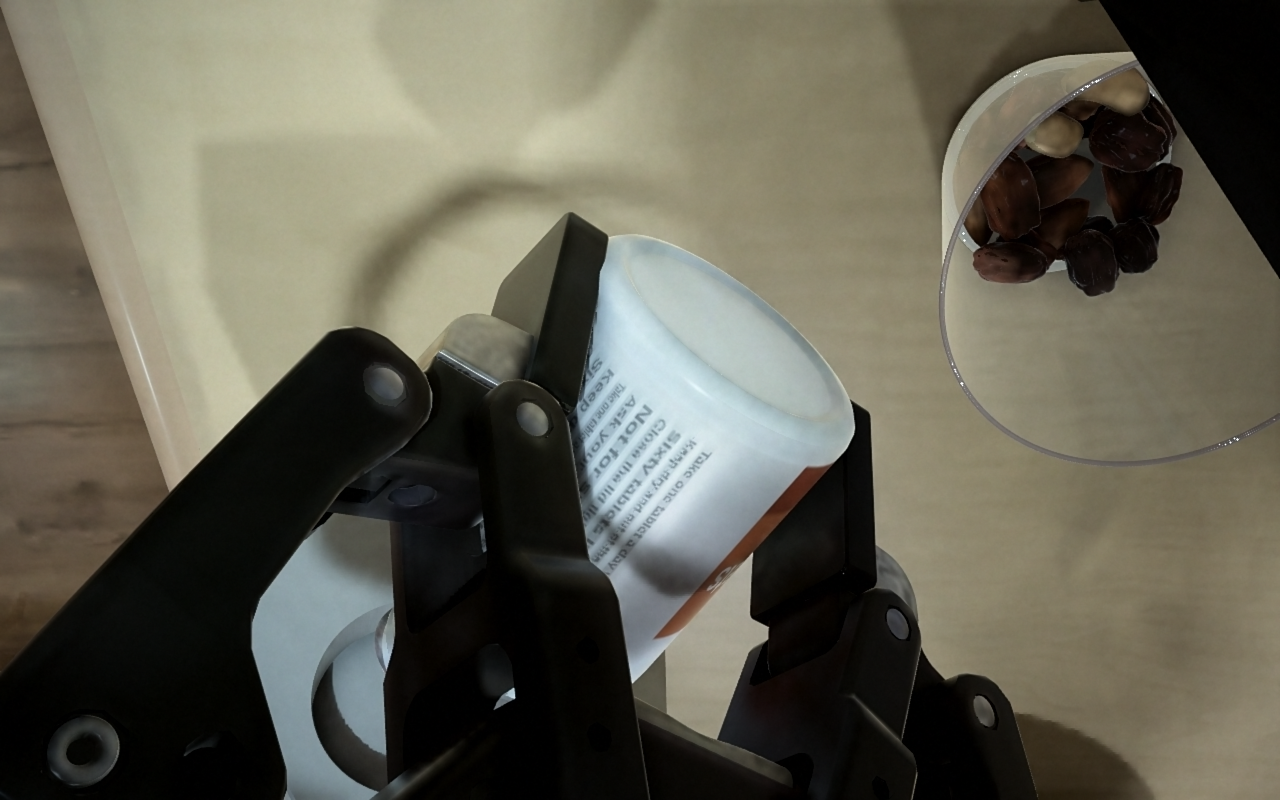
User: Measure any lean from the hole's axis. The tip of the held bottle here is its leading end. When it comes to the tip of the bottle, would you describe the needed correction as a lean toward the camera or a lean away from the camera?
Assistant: Away

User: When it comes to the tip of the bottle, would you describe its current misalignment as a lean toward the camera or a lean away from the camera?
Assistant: Toward

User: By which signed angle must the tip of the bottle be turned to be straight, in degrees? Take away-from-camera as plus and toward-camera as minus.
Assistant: +26°

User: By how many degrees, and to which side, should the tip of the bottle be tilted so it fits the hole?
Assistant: 15° to the right

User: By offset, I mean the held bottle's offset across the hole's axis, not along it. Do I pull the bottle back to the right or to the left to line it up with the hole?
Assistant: left

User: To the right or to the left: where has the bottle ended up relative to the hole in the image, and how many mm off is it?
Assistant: To the right, 8 mm
